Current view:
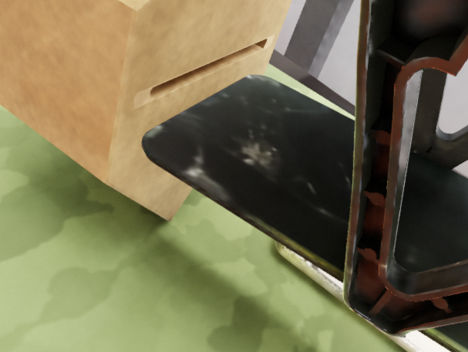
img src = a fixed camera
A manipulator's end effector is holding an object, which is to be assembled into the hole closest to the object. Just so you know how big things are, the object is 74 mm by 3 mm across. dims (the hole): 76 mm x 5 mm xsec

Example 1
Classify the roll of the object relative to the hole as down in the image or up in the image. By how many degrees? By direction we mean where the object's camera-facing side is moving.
0°

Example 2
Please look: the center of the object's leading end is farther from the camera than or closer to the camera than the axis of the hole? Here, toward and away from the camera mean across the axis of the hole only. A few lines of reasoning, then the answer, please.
Leading end at (204, 101), hole at (218, 64)
Gap along the axis ≈ 8.5 mm
Pushed straight in, it lands at (184, 88)
Its miss has a component of 16.7 px closer to the camera
Scale that way ≈ 1.19 px/mm
Offset = 16.7 / 1.19 = 14.0 mm
Answer: Closer

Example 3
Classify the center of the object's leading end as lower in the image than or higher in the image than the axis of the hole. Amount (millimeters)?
13.7 mm lower

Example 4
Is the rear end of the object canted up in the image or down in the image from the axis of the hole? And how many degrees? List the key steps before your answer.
Leading end at (204, 101)
50 mm back along its center line: (337, 175)
If it were straight, that would be at (333, 182)
The difference has a component of 7.8 px up in the image
At about 3.29 px/mm, that's 7.8 / 3.29 = 2.4 mm
Its rear end leans asin(2.4 / 50) = 3° that way, so its leading end points down in the image
Answer: 3° up
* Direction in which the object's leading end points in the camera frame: [-0.83, -0.47, 0.28]
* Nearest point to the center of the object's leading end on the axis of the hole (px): (237, 75)
